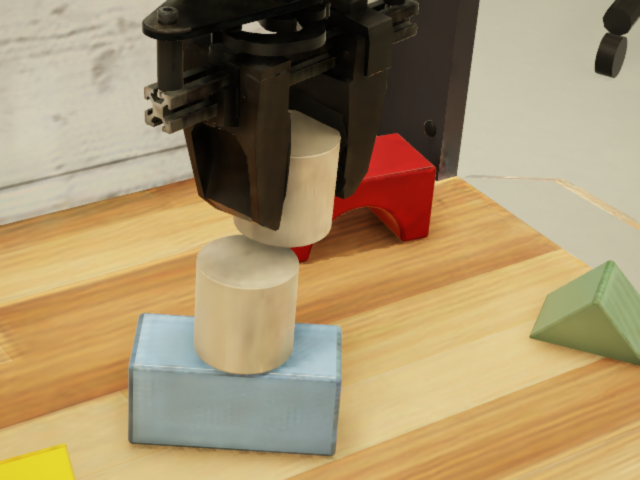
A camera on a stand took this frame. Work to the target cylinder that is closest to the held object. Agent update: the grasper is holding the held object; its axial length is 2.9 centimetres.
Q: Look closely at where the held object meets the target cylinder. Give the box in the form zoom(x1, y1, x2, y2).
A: zoom(130, 80, 410, 360)
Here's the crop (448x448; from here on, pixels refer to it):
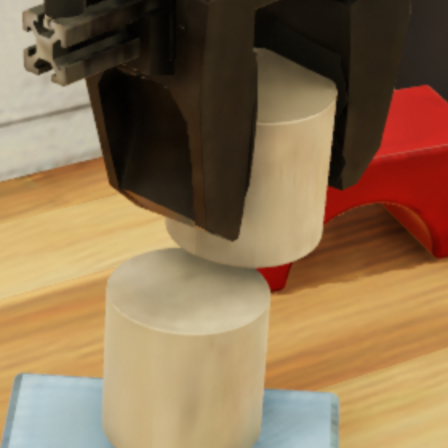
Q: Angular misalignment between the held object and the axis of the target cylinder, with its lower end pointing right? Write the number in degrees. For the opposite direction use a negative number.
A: -1.0
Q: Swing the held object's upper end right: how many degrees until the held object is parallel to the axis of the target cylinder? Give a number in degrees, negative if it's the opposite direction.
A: -1.0
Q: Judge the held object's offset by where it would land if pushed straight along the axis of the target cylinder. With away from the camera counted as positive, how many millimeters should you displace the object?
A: -18 mm
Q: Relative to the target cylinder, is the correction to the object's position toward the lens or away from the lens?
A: Toward the lens
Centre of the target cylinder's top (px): (188, 287)
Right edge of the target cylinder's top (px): (271, 292)
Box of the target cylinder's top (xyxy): [105, 246, 271, 332]
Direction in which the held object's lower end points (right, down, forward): [-0.09, 0.85, 0.52]
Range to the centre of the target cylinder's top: 42.8 cm
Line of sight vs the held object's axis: 59.3°
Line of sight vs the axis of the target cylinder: 58.5°
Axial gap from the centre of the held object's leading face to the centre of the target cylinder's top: 2 mm
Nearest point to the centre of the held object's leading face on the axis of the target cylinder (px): (189, 276)
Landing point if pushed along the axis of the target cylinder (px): (242, 239)
